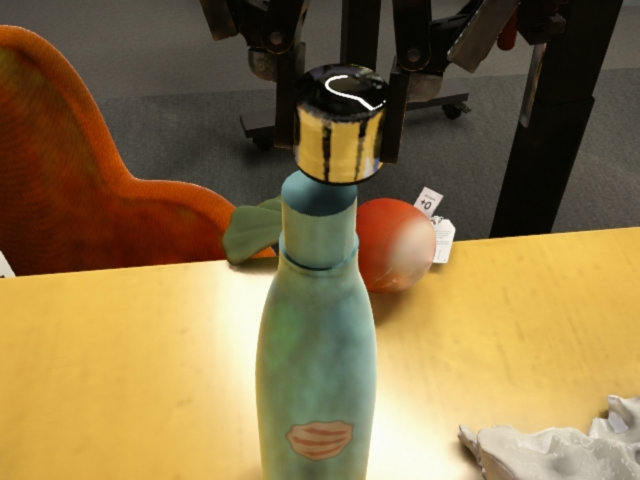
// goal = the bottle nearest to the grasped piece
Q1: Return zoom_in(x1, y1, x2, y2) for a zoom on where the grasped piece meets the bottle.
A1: zoom_in(260, 60, 490, 290)
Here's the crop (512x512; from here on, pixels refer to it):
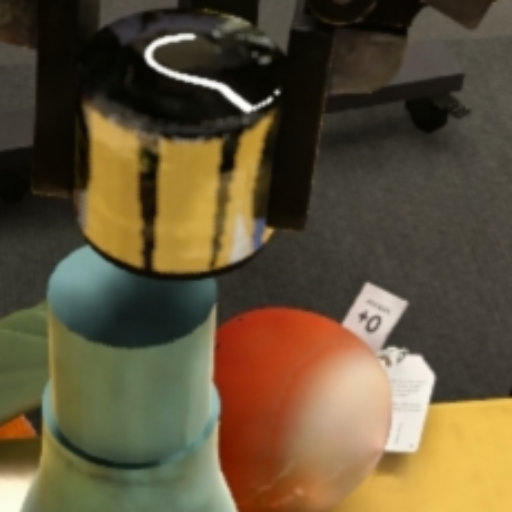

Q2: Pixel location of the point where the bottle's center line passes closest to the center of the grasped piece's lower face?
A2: [133, 231]

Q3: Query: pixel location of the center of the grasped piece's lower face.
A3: [175, 216]

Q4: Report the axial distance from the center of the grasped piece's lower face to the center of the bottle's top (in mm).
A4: 14 mm

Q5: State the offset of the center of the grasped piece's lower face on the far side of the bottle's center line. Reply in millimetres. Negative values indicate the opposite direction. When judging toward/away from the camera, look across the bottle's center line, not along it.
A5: 5

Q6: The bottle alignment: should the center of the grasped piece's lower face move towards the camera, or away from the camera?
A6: towards

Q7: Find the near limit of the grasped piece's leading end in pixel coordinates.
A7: [174, 281]

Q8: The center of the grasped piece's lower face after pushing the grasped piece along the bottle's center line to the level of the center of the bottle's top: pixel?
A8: [172, 274]

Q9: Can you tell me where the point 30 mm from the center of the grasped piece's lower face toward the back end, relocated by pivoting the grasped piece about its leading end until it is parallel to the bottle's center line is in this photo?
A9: [180, 80]

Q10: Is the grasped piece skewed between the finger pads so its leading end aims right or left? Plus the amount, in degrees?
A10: right, 1°

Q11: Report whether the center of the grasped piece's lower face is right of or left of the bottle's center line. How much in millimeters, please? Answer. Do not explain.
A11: right, 8 mm

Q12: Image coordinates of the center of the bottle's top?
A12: [132, 289]

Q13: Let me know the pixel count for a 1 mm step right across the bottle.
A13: 5.3
